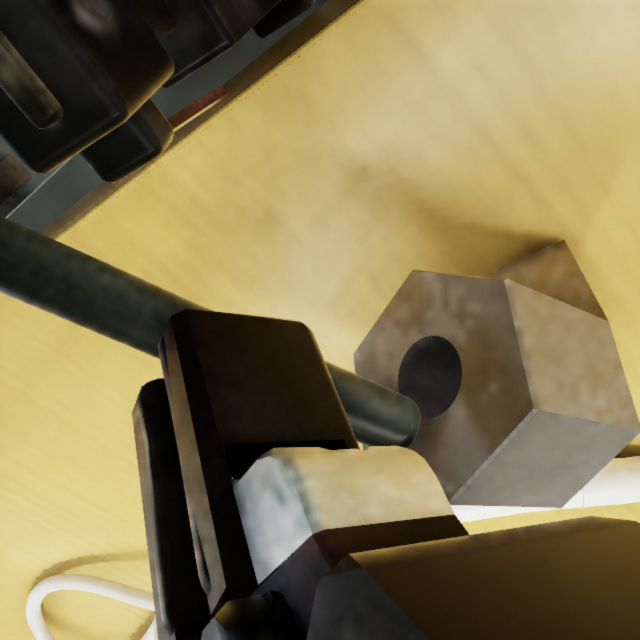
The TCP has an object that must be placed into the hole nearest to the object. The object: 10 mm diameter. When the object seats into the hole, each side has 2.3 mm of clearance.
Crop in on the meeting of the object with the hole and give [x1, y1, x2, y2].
[240, 290, 540, 590]
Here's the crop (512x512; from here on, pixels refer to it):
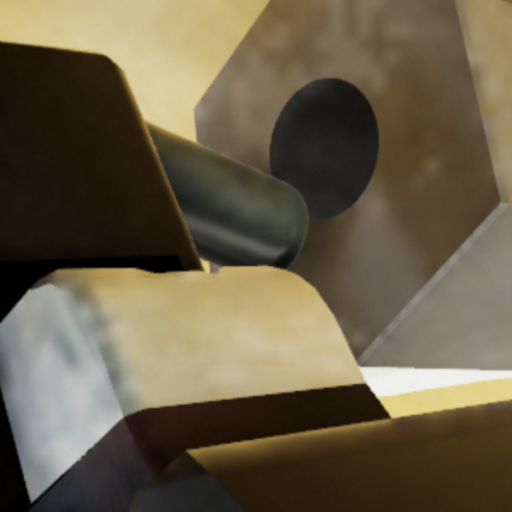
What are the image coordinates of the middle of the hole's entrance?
[321, 147]
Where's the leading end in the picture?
[291, 241]
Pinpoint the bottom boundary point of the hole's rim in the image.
[310, 218]
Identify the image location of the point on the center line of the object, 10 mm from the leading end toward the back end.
[202, 202]
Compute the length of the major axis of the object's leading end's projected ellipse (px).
94
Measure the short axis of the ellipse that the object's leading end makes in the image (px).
40
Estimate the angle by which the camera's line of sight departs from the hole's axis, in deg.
42
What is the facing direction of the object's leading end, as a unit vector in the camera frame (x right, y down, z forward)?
[0.89, 0.41, 0.21]
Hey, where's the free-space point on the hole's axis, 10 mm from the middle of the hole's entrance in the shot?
[251, 132]
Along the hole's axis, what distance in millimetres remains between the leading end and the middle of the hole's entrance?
3.5 mm
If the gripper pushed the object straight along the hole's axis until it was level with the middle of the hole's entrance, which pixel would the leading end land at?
[316, 244]
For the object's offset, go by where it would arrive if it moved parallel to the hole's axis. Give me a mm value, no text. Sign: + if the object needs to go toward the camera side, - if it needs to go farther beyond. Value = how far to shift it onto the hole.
-1.3
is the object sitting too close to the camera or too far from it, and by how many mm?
too close to the camera, 1.3 mm
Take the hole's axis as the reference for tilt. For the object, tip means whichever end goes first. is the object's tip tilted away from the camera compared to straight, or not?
no
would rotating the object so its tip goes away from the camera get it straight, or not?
yes
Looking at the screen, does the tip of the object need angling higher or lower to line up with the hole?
Higher
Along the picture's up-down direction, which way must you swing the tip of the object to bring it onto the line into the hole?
Upward
